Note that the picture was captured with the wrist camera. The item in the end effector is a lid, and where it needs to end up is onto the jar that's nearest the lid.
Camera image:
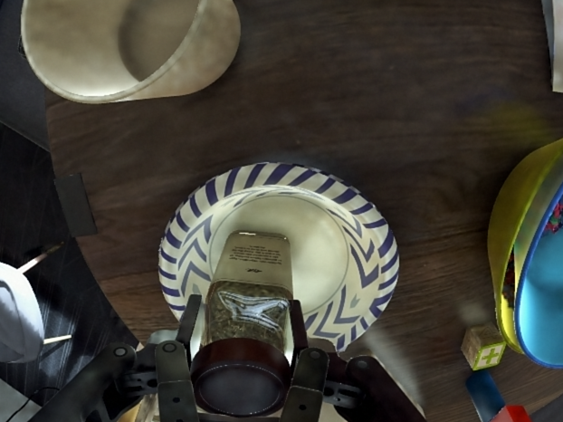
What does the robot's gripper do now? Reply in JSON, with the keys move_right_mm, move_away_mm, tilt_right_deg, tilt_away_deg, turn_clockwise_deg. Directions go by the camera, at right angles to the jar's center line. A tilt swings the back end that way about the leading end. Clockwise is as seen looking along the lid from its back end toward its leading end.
{"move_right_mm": -0.2, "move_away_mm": 0.5, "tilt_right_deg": -4, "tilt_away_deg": -2, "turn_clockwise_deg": 0}
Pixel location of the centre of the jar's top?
[241, 362]
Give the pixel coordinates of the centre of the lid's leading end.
[240, 371]
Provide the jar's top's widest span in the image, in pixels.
83 px
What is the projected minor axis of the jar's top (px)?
56 px
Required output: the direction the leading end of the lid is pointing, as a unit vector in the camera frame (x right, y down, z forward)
[0.05, -0.43, 0.90]
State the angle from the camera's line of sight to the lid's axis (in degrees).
50 degrees
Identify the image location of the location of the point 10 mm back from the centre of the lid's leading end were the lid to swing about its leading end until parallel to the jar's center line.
[237, 388]
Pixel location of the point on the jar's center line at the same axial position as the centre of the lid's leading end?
[239, 372]
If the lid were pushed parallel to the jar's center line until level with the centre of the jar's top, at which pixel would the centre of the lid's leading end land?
[242, 361]
